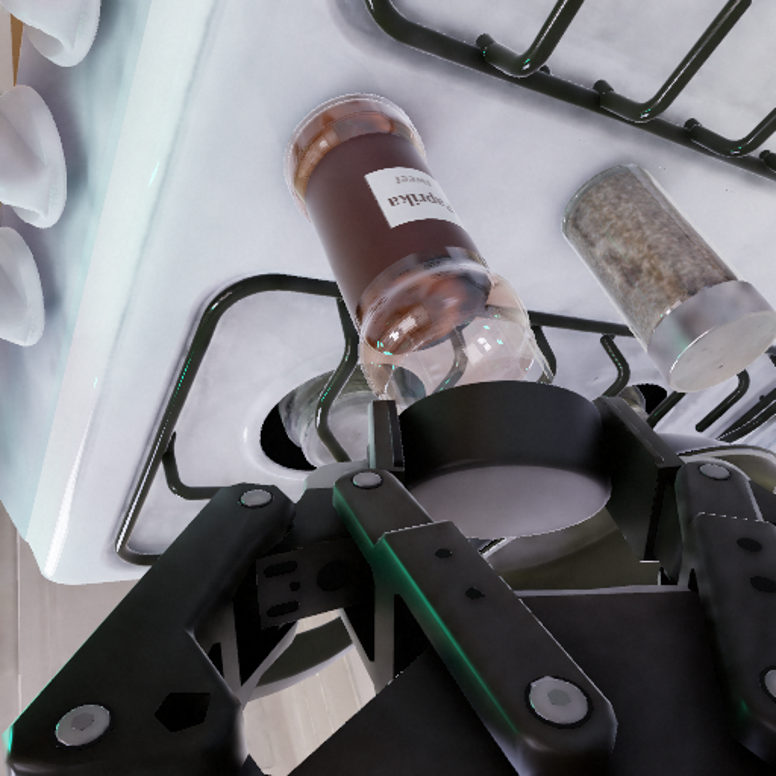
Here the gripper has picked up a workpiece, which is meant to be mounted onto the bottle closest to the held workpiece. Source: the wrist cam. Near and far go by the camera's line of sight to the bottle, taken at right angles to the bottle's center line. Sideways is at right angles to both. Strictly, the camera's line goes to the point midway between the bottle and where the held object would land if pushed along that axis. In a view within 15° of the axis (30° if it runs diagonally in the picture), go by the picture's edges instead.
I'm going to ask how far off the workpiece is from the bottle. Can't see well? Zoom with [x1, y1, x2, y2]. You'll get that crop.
[340, 270, 660, 590]
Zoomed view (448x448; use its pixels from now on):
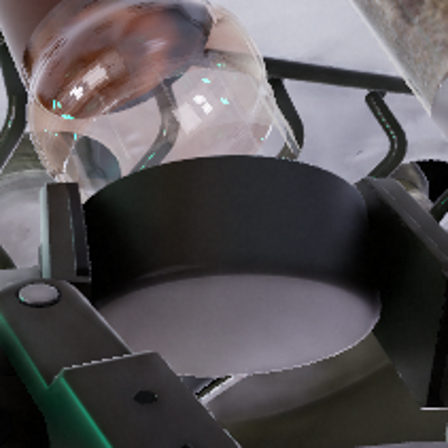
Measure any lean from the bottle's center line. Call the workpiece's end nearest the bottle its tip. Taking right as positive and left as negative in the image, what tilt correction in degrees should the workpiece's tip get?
-20°
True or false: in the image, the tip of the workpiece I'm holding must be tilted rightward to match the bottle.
False
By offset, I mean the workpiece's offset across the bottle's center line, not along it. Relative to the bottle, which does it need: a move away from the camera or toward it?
away
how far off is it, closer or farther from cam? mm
closer, 9.2 mm
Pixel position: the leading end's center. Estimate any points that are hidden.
(217, 227)
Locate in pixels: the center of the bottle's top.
(193, 194)
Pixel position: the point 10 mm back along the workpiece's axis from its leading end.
(221, 280)
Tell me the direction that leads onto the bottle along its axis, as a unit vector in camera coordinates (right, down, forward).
[-0.32, -0.76, 0.57]
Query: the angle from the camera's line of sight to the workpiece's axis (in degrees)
64
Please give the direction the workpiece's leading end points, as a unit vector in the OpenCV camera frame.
[0.00, -0.87, 0.50]
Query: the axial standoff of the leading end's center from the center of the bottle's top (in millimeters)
13.2
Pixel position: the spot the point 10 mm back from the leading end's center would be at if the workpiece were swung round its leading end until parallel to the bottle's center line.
(241, 274)
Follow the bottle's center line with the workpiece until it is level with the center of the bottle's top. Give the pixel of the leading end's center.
(187, 169)
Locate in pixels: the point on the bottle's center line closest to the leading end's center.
(221, 251)
